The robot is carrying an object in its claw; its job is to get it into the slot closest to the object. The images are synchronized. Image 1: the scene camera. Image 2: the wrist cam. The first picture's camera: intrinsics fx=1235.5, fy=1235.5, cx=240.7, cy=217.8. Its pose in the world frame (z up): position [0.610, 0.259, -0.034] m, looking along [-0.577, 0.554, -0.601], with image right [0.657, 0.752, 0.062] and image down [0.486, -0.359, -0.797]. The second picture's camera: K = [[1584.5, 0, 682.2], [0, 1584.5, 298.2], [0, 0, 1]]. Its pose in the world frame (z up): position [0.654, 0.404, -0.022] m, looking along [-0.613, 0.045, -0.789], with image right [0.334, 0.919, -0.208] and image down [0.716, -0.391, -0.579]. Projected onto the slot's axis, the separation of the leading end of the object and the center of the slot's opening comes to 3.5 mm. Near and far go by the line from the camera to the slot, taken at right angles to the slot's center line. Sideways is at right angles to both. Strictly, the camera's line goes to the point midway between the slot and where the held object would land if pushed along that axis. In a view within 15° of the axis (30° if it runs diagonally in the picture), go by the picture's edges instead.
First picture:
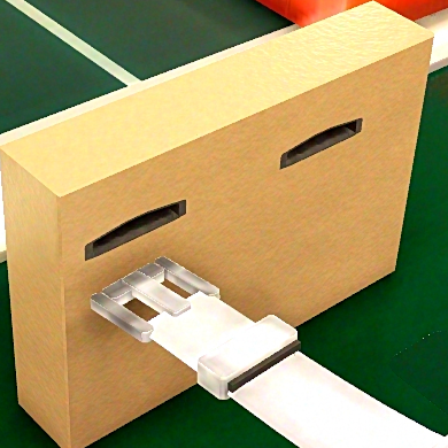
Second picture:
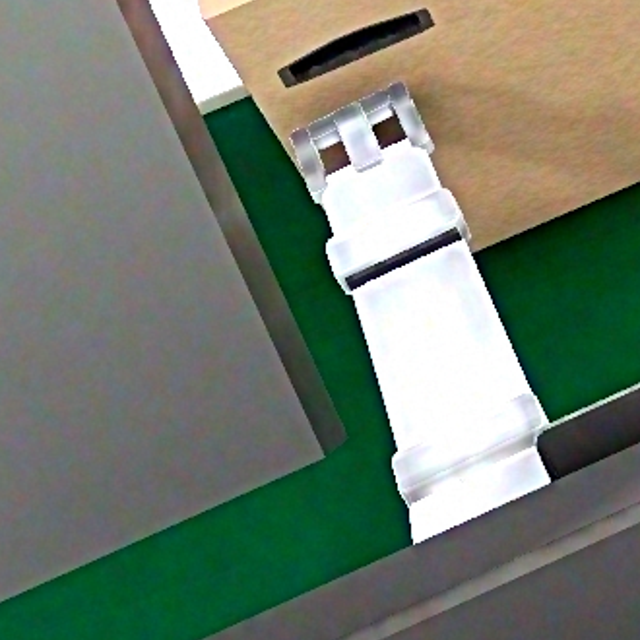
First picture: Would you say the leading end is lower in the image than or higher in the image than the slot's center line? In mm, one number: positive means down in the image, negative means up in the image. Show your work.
Leading end at (125, 277), slot at (136, 227)
Gap along the axis ≈ 3.5 mm
Pushed straight in, it lands at (115, 268)
Its miss has a component of 45.8 px down in the image
Scale that way ≈ 4.85 px/mm
Offset = 45.8 / 4.85 = 9.4 mm
Answer: 9.4
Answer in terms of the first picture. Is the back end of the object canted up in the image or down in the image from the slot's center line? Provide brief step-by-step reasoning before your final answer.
Leading end at (125, 277)
50 mm back along its center line: (296, 394)
If it were straight, that would be at (290, 418)
The difference has a component of 22.1 px up in the image
At about 5.53 px/mm, that's 22.1 / 5.53 = 4.0 mm
Its back end leans asin(4.0 / 50) = 5° that way, so its leading end points down in the image
Answer: Up
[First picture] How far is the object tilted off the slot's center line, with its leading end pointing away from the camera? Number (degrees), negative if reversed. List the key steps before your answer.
If it were straight, the object would be seen about 52° from end-on
It's seen about 48° from end-on
Its back end leans 52 - 48 = 4° closer to the camera, so its leading end points farther from the camera
Answer: 4
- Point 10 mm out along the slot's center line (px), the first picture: (167, 251)
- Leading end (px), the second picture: (347, 107)
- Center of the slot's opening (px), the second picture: (355, 45)
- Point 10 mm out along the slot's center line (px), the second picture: (368, 85)
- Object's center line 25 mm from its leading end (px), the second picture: (378, 199)
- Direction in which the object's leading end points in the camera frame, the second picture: [-0.33, -0.64, 0.69]
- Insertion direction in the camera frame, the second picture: [-0.33, -0.72, 0.61]
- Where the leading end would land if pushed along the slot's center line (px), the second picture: (343, 94)
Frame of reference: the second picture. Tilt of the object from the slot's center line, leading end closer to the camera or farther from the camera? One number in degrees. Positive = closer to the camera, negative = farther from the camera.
-6
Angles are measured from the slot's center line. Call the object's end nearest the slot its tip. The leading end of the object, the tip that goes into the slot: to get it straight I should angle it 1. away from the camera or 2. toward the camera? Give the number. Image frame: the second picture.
2
